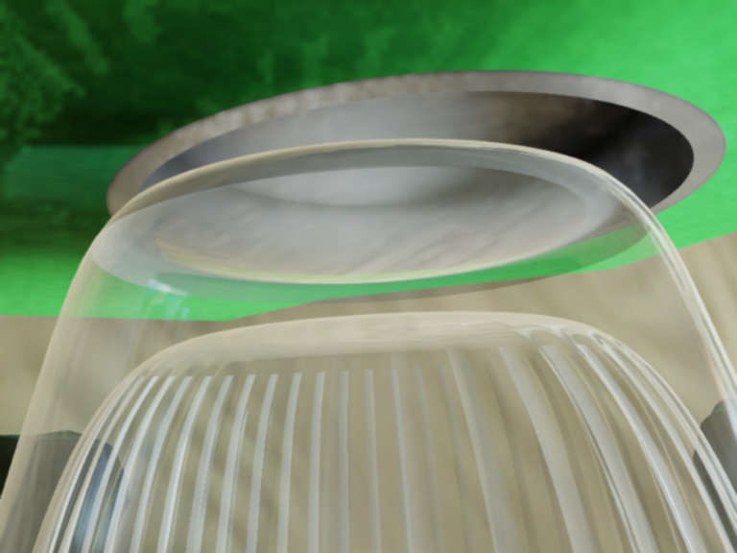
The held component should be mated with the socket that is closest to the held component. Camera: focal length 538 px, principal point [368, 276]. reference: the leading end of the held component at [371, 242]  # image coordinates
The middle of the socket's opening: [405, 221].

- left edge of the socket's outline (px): [162, 240]
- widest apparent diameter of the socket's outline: 559 px
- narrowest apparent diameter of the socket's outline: 173 px
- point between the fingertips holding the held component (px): [388, 409]
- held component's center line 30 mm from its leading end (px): [386, 521]
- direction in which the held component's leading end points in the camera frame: [-0.05, -0.98, 0.19]
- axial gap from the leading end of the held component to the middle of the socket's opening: 4.4 mm
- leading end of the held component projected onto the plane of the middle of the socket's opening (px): [368, 204]
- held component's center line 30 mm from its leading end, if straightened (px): [389, 520]
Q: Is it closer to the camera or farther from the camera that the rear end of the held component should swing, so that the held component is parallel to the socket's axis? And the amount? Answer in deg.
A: farther, 1 degree
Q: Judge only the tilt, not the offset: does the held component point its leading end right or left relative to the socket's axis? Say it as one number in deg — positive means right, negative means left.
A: +1
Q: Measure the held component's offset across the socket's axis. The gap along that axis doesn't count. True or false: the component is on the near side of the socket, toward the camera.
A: True
